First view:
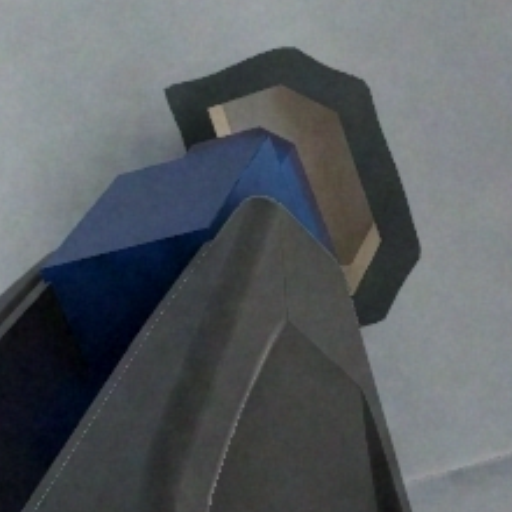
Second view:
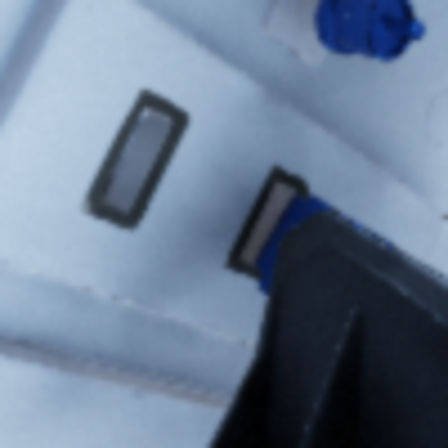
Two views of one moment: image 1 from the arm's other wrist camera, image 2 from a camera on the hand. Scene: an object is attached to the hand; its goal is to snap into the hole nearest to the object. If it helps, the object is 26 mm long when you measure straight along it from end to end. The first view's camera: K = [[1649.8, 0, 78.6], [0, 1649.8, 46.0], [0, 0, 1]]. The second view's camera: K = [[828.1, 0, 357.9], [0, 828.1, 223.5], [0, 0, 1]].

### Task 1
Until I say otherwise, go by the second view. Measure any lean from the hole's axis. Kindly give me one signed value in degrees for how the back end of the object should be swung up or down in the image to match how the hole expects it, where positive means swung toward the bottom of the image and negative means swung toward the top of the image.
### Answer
-7°
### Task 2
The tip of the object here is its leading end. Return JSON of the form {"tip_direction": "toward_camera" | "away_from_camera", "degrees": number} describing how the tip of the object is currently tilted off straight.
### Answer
{"tip_direction": "away_from_camera", "degrees": 15}
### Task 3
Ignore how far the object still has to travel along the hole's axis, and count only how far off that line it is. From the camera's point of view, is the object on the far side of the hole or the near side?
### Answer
The near side
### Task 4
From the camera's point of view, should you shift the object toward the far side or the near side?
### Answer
The far side
